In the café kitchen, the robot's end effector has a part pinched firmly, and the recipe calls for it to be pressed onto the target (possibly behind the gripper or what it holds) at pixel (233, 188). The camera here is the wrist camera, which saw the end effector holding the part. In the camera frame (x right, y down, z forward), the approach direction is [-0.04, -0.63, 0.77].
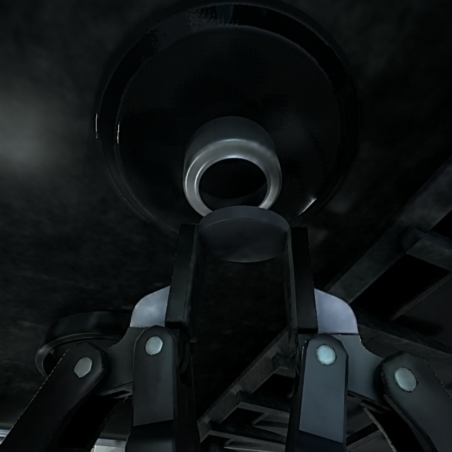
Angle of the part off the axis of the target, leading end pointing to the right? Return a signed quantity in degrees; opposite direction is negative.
7.2

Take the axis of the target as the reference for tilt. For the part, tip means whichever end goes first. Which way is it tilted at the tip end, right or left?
right

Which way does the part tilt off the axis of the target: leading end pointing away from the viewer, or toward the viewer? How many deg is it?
Toward, 19.0°

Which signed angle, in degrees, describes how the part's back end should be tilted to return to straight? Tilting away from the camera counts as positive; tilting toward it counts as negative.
-19.0°

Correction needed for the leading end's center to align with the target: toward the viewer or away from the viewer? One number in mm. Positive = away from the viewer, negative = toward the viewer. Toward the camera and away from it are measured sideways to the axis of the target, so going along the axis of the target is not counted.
-1.9

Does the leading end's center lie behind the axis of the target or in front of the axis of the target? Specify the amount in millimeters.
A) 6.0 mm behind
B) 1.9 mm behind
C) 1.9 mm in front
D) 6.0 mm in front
B
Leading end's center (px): [243, 230]
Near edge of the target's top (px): [229, 154]
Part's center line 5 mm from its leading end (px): [243, 241]
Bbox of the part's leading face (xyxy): [197, 204, 289, 250]
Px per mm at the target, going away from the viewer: 1.9
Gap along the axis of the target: 27.0 mm
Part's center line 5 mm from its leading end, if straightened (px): [244, 239]
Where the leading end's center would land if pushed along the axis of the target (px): [238, 191]
